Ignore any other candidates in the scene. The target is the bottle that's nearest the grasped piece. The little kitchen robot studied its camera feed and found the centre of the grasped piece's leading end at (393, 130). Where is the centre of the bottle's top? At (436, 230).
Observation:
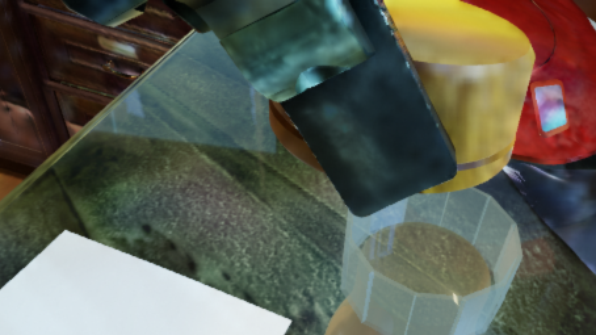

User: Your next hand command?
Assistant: Tilt the grasped piece's top 3° right and 9° to the near side, pivoting on its bottom. Shift the grasped piece 15 mm right and 5 mm to the far side. Then push it straight on.
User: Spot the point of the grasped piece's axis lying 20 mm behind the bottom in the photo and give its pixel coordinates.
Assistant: (405, 36)
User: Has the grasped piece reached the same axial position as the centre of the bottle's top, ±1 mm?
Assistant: no
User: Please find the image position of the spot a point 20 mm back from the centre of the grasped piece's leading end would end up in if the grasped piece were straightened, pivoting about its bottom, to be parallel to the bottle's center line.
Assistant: (407, 43)
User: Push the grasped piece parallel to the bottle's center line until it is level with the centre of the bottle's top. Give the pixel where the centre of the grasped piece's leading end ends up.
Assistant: (377, 229)
